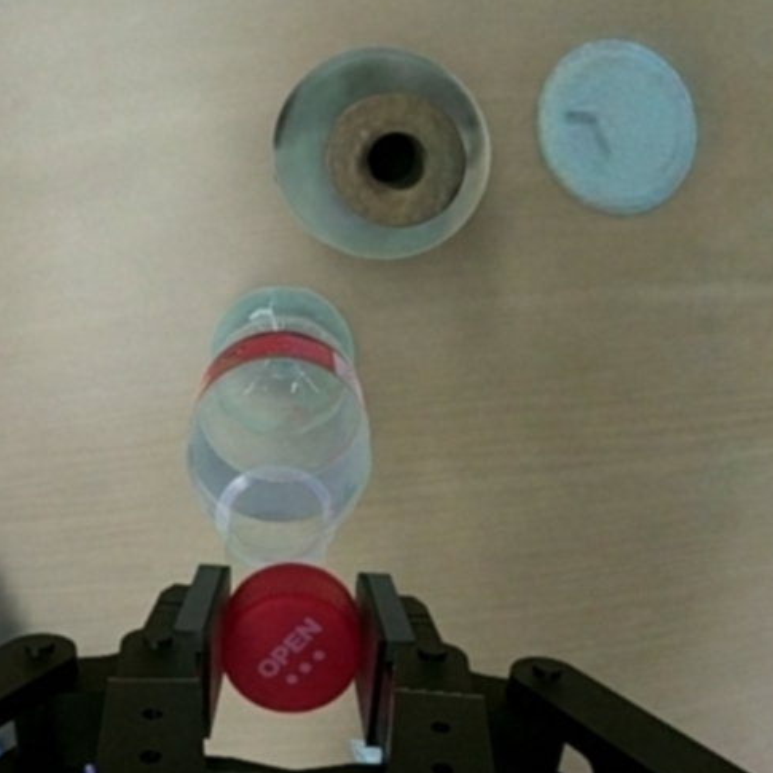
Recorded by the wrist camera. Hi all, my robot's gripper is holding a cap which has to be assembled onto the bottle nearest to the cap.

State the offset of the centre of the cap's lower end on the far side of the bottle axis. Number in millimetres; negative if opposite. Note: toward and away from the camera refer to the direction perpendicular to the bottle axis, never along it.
0.5
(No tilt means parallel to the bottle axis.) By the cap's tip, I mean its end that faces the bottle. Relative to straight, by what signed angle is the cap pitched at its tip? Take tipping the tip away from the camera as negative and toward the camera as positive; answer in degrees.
-13°
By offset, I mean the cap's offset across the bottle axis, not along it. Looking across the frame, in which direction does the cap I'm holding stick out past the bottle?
To the right.
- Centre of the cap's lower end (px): [291, 623]
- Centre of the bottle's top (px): [276, 520]
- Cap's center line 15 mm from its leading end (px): [290, 659]
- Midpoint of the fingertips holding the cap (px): [291, 622]
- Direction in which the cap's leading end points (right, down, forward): [0.03, -0.29, 0.96]
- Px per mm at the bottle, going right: 3.8
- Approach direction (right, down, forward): [0.02, -0.49, 0.87]
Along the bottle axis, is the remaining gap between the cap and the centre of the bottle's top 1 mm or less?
No
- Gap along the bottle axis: 40.5 mm
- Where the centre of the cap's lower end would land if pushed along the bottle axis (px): [292, 522]
